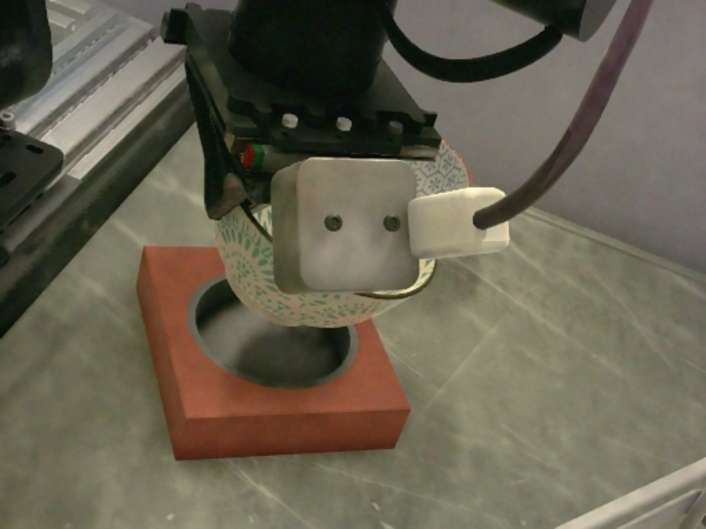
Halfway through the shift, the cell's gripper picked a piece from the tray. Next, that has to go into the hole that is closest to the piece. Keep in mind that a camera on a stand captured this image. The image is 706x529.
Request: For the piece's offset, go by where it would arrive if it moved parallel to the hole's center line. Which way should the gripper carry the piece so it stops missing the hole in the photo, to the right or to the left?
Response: It should carry it to the right.

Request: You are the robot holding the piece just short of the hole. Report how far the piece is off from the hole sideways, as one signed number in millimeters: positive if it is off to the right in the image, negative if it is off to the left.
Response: -7 mm

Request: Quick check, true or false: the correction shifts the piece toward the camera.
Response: True

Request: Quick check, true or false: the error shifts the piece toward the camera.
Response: False

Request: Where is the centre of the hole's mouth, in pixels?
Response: (273, 326)

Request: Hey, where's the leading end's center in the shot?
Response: (271, 285)

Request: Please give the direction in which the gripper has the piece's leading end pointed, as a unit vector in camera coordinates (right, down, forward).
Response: [-0.53, 0.65, 0.55]

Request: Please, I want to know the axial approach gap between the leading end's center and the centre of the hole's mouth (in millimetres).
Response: 21

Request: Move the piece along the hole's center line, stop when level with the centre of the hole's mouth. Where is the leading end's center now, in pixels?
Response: (262, 315)
